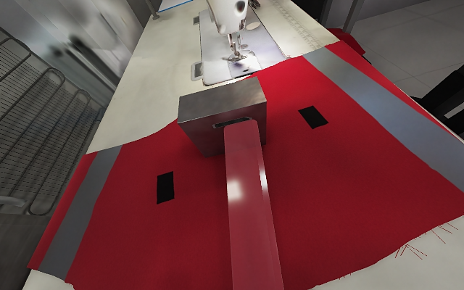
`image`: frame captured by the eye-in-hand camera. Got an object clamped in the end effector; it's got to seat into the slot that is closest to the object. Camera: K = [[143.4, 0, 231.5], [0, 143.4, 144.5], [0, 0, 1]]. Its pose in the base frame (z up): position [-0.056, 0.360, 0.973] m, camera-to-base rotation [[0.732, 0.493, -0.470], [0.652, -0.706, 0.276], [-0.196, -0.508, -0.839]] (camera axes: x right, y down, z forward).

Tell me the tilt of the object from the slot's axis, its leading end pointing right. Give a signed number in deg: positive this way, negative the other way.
5

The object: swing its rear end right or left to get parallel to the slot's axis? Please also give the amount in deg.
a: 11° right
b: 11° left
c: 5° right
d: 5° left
c

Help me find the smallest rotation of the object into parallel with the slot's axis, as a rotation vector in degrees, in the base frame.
[-6, -8, 6]

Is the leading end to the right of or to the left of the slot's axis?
Right

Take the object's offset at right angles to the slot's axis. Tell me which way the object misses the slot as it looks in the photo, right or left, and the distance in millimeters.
Right, 7.6 millimeters

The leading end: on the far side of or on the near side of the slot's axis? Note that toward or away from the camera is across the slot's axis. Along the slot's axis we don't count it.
Near side

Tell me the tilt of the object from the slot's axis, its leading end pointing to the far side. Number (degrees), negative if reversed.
-10

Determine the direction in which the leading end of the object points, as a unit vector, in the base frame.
[-0.68, 0.71, 0.17]

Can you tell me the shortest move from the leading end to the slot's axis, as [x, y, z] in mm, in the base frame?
[-5.0, -5.9, -4.2]

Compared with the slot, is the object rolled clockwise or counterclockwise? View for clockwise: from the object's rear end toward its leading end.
Counterclockwise

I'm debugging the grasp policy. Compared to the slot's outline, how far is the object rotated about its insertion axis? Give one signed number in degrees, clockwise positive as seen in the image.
-9°

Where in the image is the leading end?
(239, 122)

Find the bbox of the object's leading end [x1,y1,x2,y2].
[224, 119, 255, 126]

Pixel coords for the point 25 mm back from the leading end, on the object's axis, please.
(242, 145)

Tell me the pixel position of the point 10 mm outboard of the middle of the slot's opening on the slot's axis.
(233, 129)

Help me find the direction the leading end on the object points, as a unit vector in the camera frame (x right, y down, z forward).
[-0.07, -0.93, 0.37]

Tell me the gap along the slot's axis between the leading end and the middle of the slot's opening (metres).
0.0072
